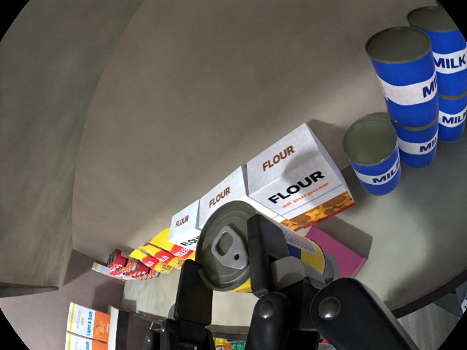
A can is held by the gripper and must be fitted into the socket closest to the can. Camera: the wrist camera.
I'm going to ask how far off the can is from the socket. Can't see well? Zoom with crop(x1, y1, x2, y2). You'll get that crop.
crop(170, 130, 390, 350)
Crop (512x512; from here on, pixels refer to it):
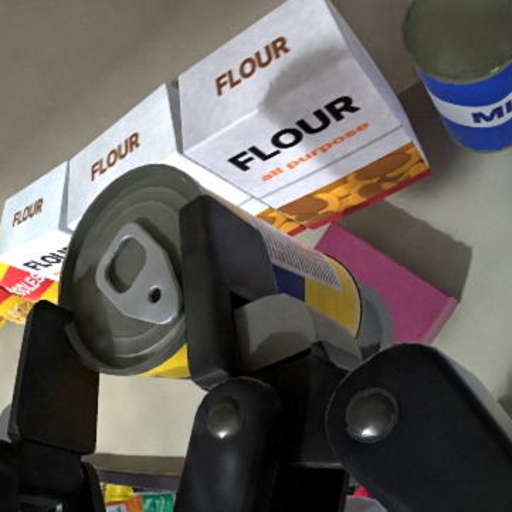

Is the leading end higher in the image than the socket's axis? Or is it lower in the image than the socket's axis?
Higher

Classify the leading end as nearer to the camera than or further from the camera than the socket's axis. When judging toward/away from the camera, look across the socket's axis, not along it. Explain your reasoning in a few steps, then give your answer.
Leading end at [300, 317], socket at [333, 338]
Gap along the axis ≈ 69.1 mm
Pushed straight in, it lands at [360, 329]
Its miss has a component of 23.7 px nearer to the camera
Scale that way ≈ 1.71 px/mm
Offset = 23.7 / 1.71 = 13.9 mm
So: Nearer
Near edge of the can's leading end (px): [363, 326]
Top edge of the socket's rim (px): [344, 289]
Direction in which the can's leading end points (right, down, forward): [0.70, 0.48, 0.52]
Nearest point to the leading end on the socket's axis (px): [267, 328]
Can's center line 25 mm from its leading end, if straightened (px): [267, 310]
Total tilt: 1°
